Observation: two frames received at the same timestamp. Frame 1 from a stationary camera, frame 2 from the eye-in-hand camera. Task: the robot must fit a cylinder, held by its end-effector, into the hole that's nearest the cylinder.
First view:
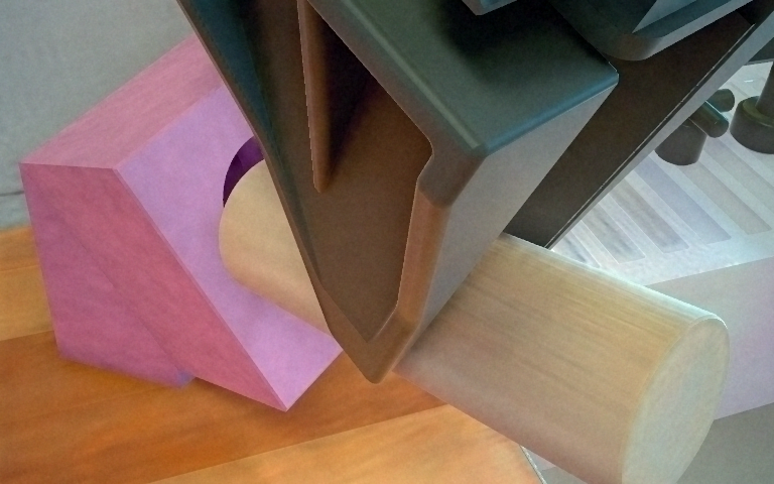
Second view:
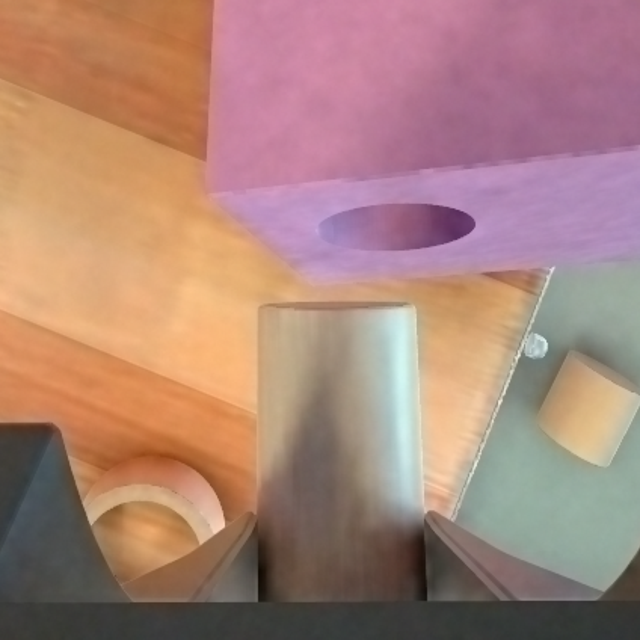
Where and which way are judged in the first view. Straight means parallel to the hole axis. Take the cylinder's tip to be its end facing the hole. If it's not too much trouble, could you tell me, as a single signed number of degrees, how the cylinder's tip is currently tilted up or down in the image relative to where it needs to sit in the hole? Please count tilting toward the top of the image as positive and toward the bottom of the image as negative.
+12.7°

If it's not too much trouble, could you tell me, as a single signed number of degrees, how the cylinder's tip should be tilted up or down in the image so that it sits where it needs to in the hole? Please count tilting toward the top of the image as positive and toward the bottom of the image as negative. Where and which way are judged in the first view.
-12.7°

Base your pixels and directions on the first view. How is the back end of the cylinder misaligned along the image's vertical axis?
Tilted down

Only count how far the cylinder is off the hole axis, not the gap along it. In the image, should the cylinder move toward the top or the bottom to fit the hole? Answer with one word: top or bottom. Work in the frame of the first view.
top

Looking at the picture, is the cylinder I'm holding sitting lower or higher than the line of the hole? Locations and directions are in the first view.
lower

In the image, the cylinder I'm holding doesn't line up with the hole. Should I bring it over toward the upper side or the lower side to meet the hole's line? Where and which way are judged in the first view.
upper

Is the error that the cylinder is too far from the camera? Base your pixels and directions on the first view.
No

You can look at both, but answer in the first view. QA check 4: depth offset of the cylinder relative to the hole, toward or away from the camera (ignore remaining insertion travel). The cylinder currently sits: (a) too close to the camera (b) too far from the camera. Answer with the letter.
a

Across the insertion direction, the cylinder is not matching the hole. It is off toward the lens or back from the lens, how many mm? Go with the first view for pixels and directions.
Toward the lens, 11 mm.

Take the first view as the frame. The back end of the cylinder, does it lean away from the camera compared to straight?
Yes

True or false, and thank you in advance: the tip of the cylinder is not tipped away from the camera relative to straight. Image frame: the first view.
True
